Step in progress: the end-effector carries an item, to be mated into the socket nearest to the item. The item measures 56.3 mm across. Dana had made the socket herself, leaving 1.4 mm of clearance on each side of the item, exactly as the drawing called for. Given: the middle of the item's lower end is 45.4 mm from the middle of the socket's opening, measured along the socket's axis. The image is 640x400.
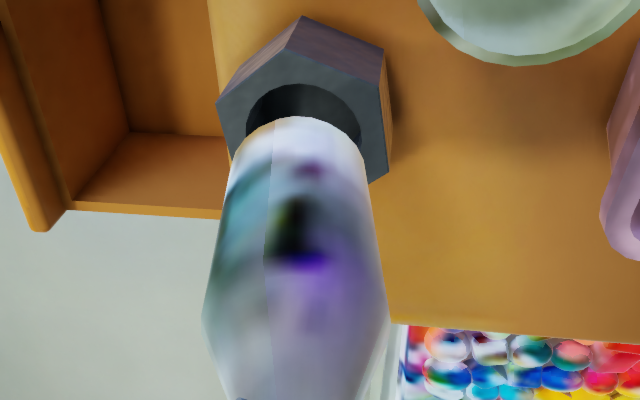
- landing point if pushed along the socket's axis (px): x=314, y=121
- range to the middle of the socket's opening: 29.4 cm
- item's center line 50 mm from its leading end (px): x=297, y=241
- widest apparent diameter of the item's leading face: 120 px
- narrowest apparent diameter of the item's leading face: 103 px
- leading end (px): x=298, y=169
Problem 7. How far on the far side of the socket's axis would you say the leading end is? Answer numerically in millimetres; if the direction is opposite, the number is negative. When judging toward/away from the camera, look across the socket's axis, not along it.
-11.5
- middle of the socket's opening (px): x=303, y=138
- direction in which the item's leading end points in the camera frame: [-0.02, -0.56, 0.83]
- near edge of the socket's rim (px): x=320, y=87
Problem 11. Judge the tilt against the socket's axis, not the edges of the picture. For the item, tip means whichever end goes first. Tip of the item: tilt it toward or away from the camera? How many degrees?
Toward, 3°
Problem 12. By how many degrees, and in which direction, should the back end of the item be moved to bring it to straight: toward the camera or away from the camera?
3°, away from the camera
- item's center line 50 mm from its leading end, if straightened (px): x=274, y=241
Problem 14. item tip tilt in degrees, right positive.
-9
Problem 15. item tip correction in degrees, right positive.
9
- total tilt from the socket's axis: 9°
